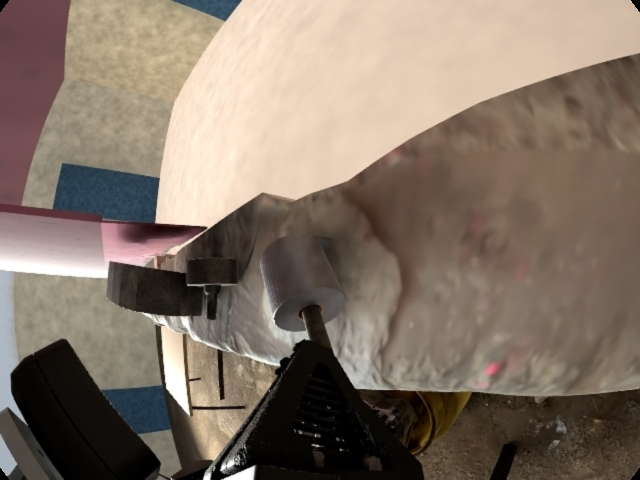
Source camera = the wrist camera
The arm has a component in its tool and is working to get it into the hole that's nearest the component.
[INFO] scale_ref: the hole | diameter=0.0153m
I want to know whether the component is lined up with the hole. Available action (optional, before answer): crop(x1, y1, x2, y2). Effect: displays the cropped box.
crop(280, 270, 380, 370)
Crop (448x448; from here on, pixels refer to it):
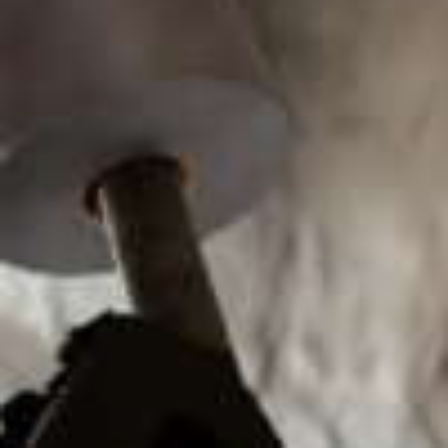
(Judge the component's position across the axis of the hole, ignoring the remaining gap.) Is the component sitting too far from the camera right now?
No
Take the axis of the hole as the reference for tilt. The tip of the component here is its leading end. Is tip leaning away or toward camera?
away
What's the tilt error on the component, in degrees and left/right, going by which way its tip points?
3° right
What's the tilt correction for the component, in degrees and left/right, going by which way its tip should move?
3° left
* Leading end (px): [138, 185]
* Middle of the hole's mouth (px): [136, 189]
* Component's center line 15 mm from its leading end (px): [164, 274]
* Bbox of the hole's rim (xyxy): [83, 156, 188, 219]
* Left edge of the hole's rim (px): [84, 207]
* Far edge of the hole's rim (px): [145, 214]
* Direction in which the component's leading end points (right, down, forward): [-0.23, -0.56, 0.79]
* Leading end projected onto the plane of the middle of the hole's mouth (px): [130, 163]
